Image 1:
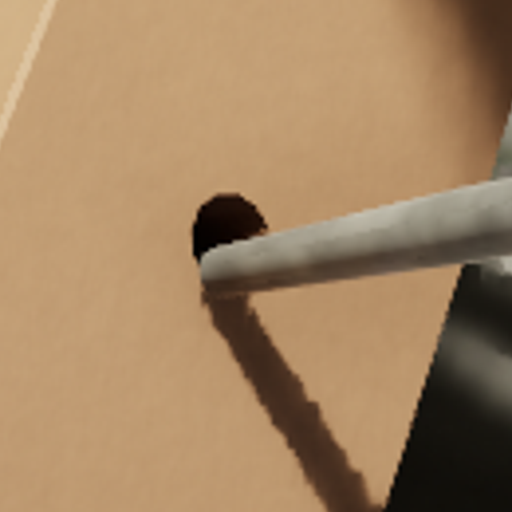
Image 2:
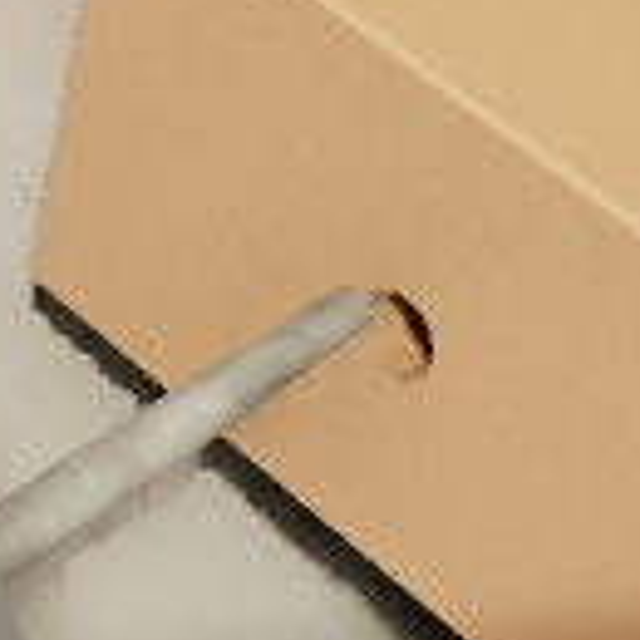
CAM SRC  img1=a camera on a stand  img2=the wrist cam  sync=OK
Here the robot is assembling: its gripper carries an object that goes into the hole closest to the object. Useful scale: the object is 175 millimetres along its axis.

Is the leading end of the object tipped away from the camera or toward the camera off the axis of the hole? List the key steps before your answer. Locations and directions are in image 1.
Leading end at (217, 273)
20 mm back along its center line: (456, 227)
If it were straight, that would be at (435, 227)
The difference has a component of 21.8 px away from the camera
At about 13.78 px/mm, that's 21.8 / 13.78 = 1.6 mm
Its rear end leans asin(1.6 / 20) = 5° that way, so its leading end points toward the camera
Answer: toward
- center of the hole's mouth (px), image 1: (231, 242)
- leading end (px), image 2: (353, 307)
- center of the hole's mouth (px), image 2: (394, 336)
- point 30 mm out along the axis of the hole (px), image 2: (17, 548)
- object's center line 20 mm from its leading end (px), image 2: (111, 469)
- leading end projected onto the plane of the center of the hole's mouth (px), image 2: (365, 300)
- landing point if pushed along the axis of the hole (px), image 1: (207, 275)
